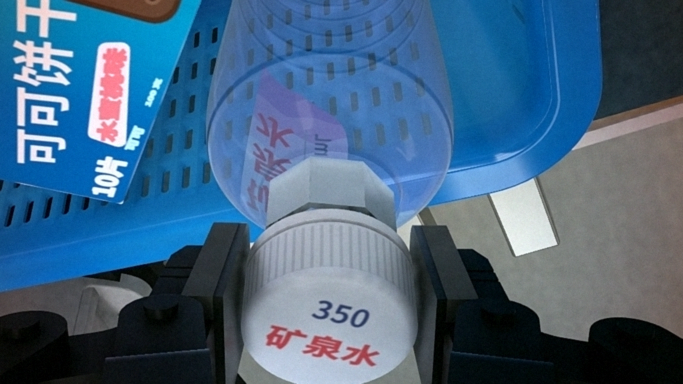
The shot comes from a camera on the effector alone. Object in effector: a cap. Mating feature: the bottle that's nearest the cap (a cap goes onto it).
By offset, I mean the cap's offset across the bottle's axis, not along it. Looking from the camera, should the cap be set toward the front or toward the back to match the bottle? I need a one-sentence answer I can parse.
It should be set toward the front.
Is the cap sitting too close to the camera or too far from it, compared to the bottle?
Too far
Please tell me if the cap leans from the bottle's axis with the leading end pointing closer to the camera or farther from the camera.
Farther
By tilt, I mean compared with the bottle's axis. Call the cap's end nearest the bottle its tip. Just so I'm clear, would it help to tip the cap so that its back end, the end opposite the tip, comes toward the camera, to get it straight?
No
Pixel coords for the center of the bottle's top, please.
[329, 251]
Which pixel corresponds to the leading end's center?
[329, 270]
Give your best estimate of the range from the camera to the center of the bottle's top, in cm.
15.3 cm
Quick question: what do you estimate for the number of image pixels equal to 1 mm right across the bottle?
5.1
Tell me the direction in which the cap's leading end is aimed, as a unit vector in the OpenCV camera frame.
[-0.01, -0.63, 0.77]
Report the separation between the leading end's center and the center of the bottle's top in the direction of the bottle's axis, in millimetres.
2.2 mm
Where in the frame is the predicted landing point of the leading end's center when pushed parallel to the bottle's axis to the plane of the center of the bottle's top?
[329, 262]
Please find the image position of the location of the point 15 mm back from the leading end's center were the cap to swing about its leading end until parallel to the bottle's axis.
[329, 331]
